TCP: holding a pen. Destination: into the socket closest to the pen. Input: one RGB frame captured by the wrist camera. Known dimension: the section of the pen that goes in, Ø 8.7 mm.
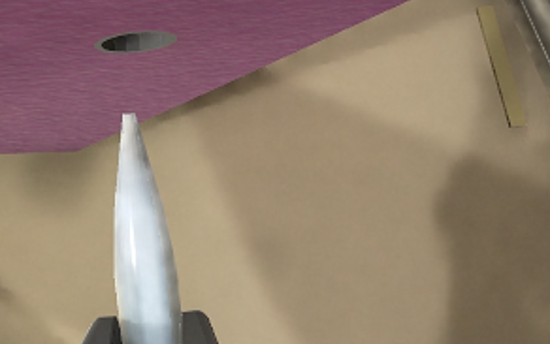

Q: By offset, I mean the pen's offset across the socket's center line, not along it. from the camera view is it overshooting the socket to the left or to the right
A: to the left
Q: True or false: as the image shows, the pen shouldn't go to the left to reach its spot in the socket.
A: True
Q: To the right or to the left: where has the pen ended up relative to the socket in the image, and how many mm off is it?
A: To the left, 2.0 mm
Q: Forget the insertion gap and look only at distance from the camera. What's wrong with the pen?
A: Too close to the camera.
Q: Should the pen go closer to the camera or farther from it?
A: Farther
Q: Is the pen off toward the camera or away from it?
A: toward
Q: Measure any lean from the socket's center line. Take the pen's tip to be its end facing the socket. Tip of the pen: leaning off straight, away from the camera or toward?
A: Toward
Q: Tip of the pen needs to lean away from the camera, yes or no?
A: Yes
